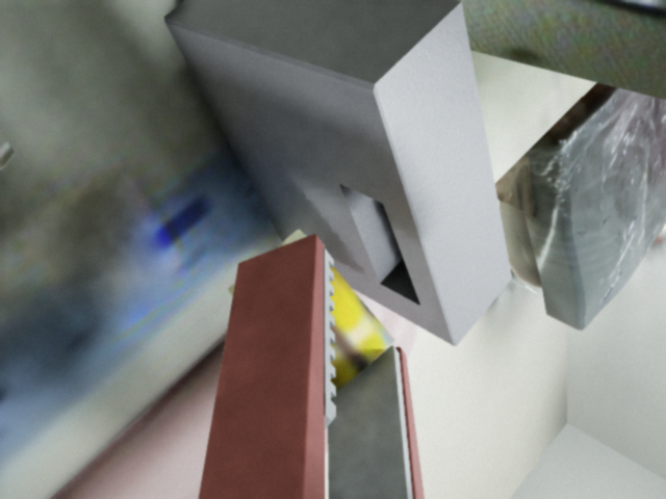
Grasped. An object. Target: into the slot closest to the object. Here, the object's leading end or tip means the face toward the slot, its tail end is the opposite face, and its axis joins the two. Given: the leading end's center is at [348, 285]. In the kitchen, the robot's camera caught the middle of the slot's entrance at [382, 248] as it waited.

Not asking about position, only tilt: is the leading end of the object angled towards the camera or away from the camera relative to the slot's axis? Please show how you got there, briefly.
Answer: If it were straight, the object would be seen about 72° from end-on
It's seen about 88° from end-on
Its tail end leans 88 - 72 = 16° away from the camera, so its leading end points towards the camera
So: Towards
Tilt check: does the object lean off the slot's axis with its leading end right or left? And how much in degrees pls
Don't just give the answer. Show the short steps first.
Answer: Leading end at [348, 285]
10 mm back along its center line: [316, 313]
If it were straight, that would be at [320, 316]
The difference has a component of 4.5 px left
At about 4.28 px/mm, that's 4.5 / 4.28 = 1.1 mm
Its tail end leans asin(1.1 / 10) = 6° that way, so its leading end points right
So: Right, 6°
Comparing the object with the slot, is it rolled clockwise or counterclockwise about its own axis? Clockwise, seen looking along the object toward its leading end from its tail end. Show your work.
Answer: Across its leading end, its midline runs from [305, 234] to [388, 333]
Matched to the slot, that would run from [318, 247] to [374, 319]
So it's rolled about 24° counterclockwise
So: Counterclockwise
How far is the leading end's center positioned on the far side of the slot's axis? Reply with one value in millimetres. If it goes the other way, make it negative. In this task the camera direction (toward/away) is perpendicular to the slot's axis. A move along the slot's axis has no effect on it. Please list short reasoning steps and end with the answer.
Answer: Leading end at [348, 285], slot at [382, 248]
Gap along the axis ≈ 12.8 mm
Pushed straight in, it lands at [382, 249]
Its miss has a component of 0.5 px away from the camera
Scale that way ≈ 1.56 px/mm
Offset = 0.5 / 1.56 = 0.3 mm
So: 0.3
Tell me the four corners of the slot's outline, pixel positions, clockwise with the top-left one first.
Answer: [339, 183], [384, 204], [420, 305], [379, 283]
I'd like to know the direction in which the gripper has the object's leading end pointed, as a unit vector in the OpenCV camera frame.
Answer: [0.75, -0.66, 0.06]
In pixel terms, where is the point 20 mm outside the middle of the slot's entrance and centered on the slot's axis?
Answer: [328, 306]
